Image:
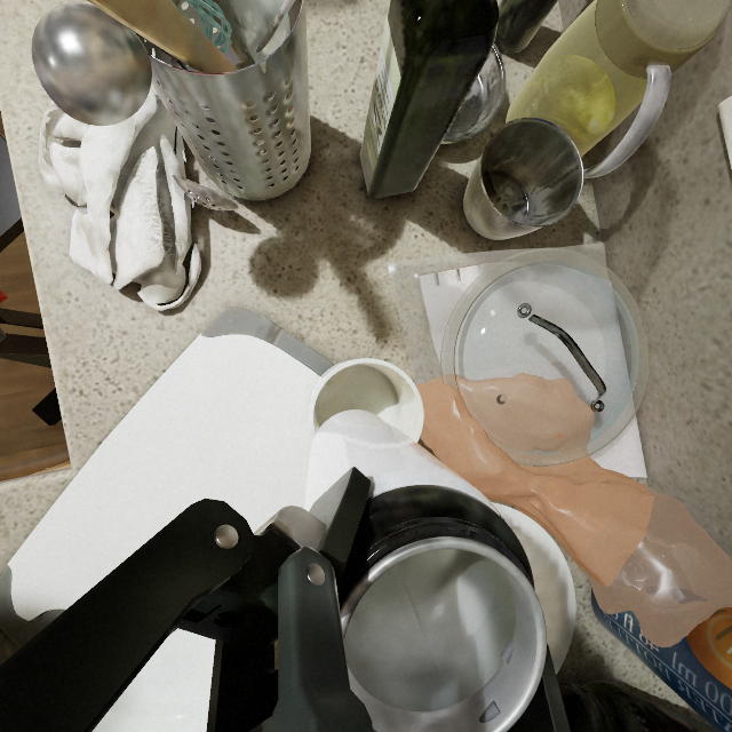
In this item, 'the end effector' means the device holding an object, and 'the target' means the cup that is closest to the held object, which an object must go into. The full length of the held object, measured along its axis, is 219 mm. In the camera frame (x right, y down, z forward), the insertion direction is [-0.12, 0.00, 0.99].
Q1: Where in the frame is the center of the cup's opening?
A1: (367, 416)
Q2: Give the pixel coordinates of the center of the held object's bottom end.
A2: (355, 453)
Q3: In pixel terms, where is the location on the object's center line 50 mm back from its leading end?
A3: (362, 470)
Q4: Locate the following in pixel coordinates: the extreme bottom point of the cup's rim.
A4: (367, 470)
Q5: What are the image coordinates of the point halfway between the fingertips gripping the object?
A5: (427, 556)
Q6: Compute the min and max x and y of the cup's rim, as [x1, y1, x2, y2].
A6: [313, 363, 419, 469]
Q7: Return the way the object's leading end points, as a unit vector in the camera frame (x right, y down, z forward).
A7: [-0.13, 0.00, 0.99]
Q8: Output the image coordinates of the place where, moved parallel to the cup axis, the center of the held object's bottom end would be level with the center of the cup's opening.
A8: (354, 452)
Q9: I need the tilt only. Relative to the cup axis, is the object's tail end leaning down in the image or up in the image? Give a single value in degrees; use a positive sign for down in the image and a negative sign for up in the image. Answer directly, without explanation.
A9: 0
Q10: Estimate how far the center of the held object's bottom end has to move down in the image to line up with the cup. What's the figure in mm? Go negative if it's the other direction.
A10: -28.5
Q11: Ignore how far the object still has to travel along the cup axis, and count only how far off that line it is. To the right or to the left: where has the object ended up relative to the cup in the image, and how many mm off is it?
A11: To the left, 10.2 mm
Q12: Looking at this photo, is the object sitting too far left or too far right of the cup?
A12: It's sitting too far left.
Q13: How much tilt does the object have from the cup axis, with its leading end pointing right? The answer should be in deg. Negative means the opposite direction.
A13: -1
